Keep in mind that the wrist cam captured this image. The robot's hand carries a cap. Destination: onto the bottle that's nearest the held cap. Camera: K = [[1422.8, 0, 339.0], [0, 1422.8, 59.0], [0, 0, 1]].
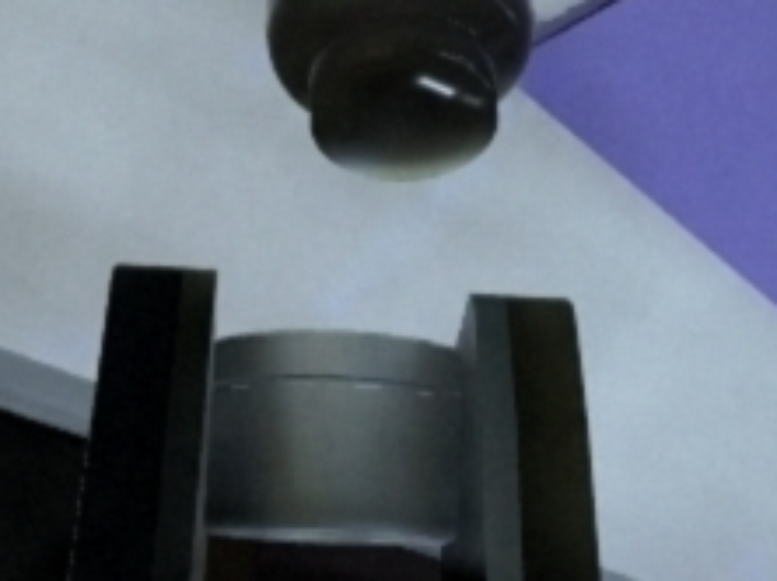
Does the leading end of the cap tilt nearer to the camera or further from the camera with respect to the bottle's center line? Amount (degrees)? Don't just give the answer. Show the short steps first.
If it were straight, the cap would be seen about 59° from end-on
It's seen about 80° from end-on
Its rear end leans 80 - 59 = 21° further from the camera, so its leading end points nearer to the camera
Answer: 21 deg nearer
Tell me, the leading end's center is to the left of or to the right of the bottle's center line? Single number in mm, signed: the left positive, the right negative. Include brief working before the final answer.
Leading end at [337, 355], bottle at [404, 124]
Gap along the axis ≈ 19.4 mm
Pushed straight on, it lands at [336, 160]
Its miss has a component of 68.3 px to the left
Scale that way ≈ 11.61 px/mm
Offset = 68.3 / 11.61 = 5.9 mm
Answer: +5.9
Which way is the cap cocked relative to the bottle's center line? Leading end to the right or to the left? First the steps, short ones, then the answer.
Leading end at [337, 355]
10 mm back along its center line: [332, 488]
If it were straight, that would be at [338, 475]
The difference has a component of 7.9 px to the left
At about 13.42 px/mm, that's 7.9 / 13.42 = 0.6 mm
Its rear end leans asin(0.6 / 10) = 3° that way, so its leading end points to the right
Answer: right
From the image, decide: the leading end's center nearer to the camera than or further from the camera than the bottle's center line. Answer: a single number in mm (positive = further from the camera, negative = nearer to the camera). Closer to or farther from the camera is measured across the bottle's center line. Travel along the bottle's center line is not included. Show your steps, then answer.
Leading end at [337, 355], bottle at [404, 124]
Gap along the axis ≈ 19.4 mm
Pushed straight on, it lands at [336, 160]
Its miss has a component of 34.9 px further from the camera
Scale that way ≈ 7.33 px/mm
Offset = 34.9 / 7.33 = 4.8 mm
Answer: +4.8
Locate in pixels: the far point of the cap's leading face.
[344, 378]
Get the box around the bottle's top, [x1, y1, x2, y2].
[309, 60, 498, 181]
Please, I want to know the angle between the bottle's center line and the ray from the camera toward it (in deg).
50
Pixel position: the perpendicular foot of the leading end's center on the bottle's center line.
[413, 321]
